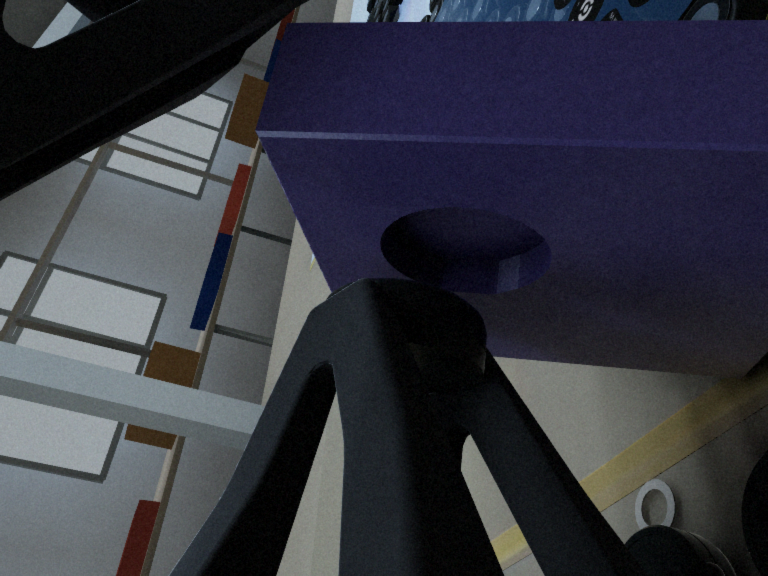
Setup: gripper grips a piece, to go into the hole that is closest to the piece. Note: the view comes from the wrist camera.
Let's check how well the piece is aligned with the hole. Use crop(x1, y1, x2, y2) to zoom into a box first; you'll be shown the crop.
crop(190, 50, 630, 490)
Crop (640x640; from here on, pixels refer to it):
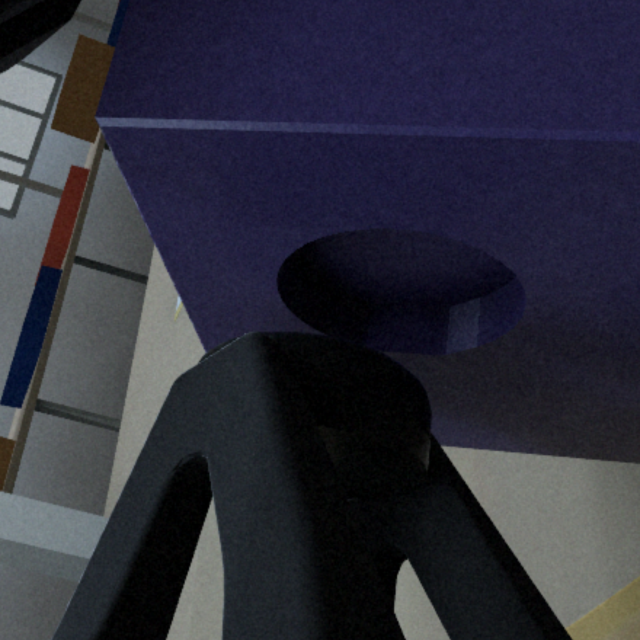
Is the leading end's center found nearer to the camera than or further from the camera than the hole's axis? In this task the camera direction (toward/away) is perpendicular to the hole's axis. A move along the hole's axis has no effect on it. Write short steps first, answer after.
Leading end at (314, 369), hole at (399, 299)
Gap along the axis ≈ 9.9 mm
Pushed straight in, it lands at (325, 299)
Its miss has a component of 9.5 px further from the camera
Scale that way ≈ 3.86 px/mm
Offset = 9.5 / 3.86 = 2.5 mm
Answer: Further
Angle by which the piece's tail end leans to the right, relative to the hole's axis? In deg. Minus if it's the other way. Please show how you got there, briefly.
Leading end at (314, 369)
10 mm back along its center line: (302, 445)
If it were straight, that would be at (303, 444)
The difference has a component of 0.3 px to the left
At about 8.41 px/mm, that's 0.3 / 8.41 = 0.0 mm
Its tail end leans asin(0.0 / 10) = 0° that way
Answer: 0
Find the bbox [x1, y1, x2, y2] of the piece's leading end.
[211, 320, 420, 410]
